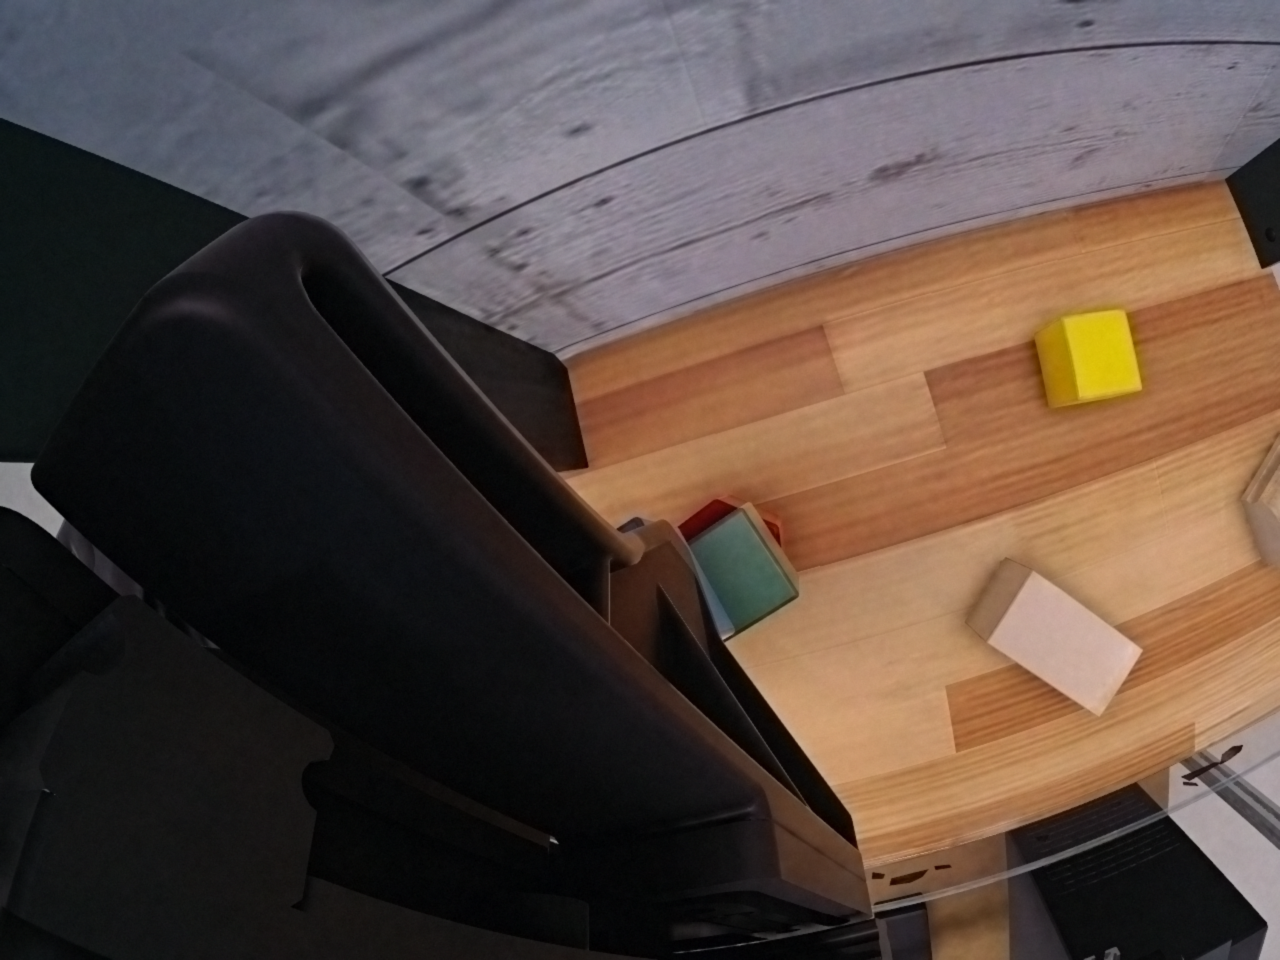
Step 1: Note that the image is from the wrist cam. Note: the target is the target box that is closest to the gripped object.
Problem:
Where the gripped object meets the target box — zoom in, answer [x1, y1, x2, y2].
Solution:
[490, 370, 870, 750]
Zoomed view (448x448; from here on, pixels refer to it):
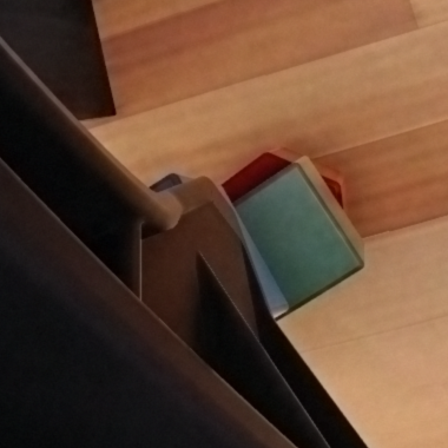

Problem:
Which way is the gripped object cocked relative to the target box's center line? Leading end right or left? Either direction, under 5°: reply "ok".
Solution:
right

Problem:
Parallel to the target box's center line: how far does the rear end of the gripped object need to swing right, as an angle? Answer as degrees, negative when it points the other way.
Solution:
+7.4

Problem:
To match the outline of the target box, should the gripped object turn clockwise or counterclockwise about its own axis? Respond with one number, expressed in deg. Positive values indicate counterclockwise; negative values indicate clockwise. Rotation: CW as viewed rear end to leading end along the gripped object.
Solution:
+1.4
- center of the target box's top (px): [277, 248]

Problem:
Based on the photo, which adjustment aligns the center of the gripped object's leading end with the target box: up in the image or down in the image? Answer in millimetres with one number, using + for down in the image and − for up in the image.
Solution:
-4.7

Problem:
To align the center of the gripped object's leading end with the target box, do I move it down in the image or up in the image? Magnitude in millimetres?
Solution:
4.7 mm up

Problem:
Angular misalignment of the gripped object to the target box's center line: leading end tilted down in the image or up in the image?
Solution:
down

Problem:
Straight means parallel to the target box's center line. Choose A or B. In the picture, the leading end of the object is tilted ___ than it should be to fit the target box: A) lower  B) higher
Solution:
A
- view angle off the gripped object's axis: 19.9°
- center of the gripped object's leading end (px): [200, 278]
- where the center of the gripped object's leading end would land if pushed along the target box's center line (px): [212, 266]
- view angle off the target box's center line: 12.1°
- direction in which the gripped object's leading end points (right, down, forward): [0.37, 0.15, 0.92]
